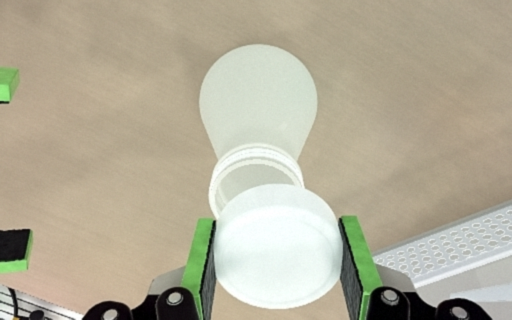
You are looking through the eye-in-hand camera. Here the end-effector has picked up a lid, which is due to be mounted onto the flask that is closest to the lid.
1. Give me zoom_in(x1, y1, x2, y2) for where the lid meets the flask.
zoom_in(160, 90, 390, 320)
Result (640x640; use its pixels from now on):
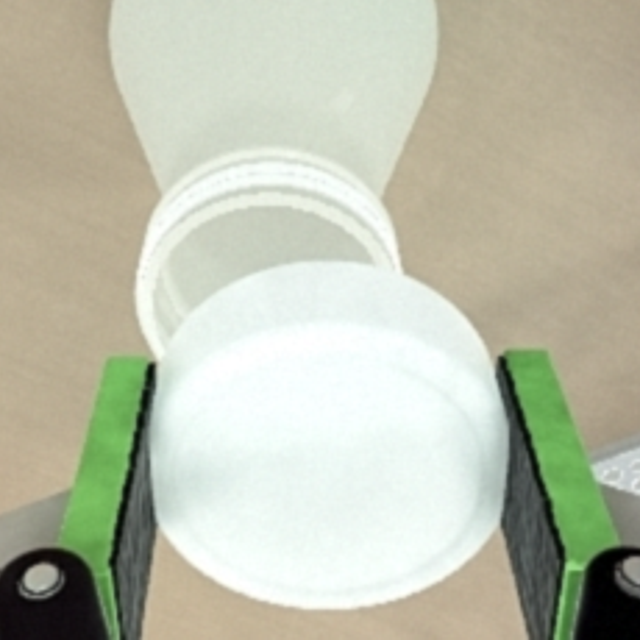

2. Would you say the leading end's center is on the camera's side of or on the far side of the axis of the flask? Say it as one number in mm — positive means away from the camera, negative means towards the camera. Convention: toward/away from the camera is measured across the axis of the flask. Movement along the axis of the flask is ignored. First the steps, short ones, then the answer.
Leading end at [324, 402], flask at [271, 311]
Gap along the axis ≈ 18.6 mm
Pushed straight on, it lands at [320, 337]
Its miss has a component of 27.2 px away from the camera
Scale that way ≈ 4.82 px/mm
Offset = 27.2 / 4.82 = 5.6 mm
Answer: 5.6

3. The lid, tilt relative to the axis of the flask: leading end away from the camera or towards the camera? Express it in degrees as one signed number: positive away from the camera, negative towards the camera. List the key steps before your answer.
If it were straight, the lid would be seen about 37° from end-on
It's seen about 39° from end-on
Its tail end leans 39 - 37 = 2° away from the camera, so its leading end points towards the camera
Answer: -2
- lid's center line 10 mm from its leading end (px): [326, 444]
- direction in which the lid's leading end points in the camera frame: [0.02, -0.46, 0.89]
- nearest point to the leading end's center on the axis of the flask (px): [270, 374]
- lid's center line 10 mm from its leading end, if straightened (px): [326, 442]
